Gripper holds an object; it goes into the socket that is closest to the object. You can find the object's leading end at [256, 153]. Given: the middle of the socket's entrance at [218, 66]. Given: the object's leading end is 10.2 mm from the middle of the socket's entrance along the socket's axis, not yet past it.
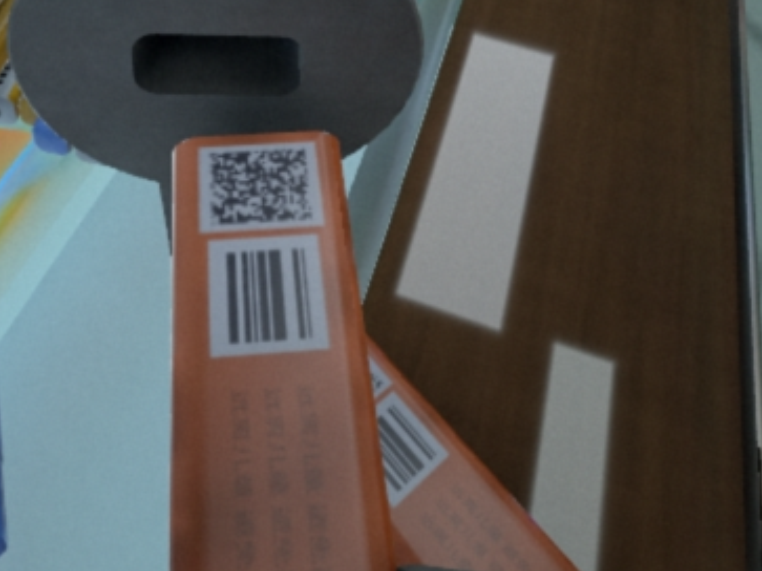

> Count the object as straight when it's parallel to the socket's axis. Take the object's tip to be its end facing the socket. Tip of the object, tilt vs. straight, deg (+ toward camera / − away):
7°

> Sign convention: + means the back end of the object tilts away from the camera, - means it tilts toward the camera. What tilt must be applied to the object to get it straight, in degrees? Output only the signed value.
-7

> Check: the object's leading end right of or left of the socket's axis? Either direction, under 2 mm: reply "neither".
right

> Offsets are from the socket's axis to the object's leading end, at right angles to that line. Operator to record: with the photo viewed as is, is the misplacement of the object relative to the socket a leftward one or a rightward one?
Rightward

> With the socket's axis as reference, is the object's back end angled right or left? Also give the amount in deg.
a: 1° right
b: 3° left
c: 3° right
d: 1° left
c

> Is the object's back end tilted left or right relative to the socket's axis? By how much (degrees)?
right, 3°

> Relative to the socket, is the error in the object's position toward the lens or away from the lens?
Away from the lens

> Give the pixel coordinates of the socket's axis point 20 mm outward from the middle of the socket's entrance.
[213, 171]

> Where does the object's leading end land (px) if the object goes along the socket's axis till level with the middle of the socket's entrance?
[256, 103]

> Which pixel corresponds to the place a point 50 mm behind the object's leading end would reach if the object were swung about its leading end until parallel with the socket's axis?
[257, 518]
